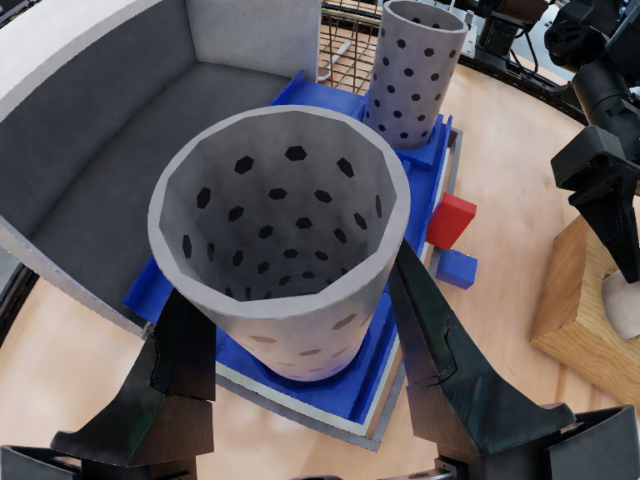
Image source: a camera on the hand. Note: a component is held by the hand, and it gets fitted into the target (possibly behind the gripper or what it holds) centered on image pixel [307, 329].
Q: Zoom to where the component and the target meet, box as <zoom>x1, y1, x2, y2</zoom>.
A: <zoom>100, 150, 430, 480</zoom>
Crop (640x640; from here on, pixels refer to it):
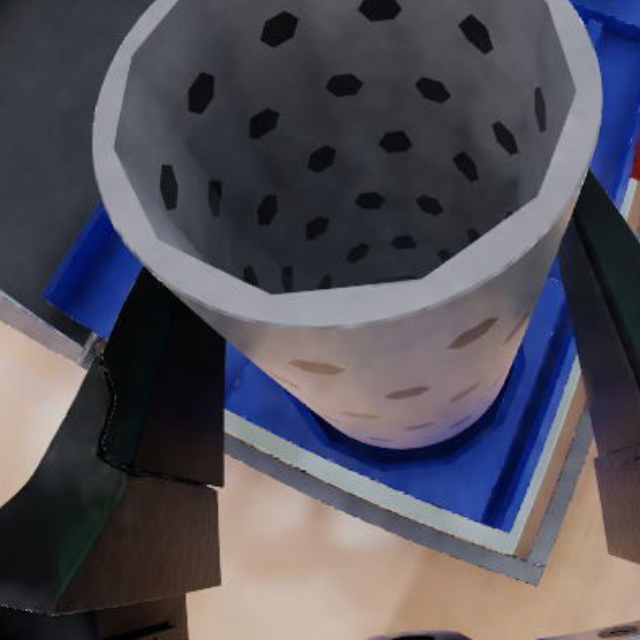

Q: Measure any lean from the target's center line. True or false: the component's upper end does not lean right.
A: true

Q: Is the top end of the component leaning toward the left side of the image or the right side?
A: Left side

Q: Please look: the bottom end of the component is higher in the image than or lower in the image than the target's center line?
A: higher

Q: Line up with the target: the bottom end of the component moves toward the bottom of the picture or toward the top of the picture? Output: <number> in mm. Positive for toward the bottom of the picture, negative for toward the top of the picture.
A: 0.8

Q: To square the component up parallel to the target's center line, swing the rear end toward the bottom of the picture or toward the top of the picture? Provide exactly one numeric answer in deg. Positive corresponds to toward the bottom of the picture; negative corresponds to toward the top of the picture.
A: 1

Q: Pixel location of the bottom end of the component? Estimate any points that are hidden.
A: x=401, y=339

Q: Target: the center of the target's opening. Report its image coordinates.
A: x=402, y=348

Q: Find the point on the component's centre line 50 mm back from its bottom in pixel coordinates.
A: x=383, y=268

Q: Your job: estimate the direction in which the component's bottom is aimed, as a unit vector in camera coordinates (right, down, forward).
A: [0.03, 0.51, 0.86]

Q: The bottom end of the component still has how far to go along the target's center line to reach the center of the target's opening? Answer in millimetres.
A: Unclear when looking along the axis: probably 0 to 17 mm. A look from the side would settle it.

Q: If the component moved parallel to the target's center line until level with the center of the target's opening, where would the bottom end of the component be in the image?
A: x=401, y=345
